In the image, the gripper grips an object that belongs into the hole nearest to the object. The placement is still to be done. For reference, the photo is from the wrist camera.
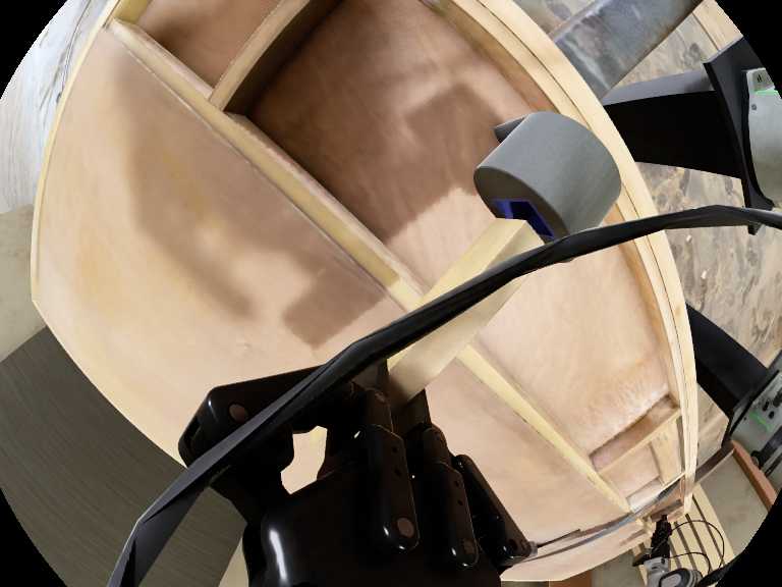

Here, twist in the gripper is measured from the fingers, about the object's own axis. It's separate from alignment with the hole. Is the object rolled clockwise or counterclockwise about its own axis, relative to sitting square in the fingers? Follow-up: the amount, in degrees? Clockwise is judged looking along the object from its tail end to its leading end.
clockwise, 2°

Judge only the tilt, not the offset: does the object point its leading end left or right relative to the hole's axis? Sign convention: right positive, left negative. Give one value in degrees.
-1

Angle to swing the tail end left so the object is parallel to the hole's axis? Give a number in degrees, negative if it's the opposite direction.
+1

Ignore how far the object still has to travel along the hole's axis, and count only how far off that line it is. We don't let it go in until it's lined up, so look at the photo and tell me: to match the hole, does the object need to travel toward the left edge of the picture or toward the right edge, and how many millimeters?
Toward the left edge, 5.1 mm
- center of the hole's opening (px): (521, 217)
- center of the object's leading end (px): (521, 232)
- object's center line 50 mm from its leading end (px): (459, 303)
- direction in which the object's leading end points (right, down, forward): [0.67, -0.74, -0.12]
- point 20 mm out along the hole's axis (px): (497, 244)
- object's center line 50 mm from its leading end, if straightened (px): (458, 301)
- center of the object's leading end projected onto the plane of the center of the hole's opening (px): (527, 225)
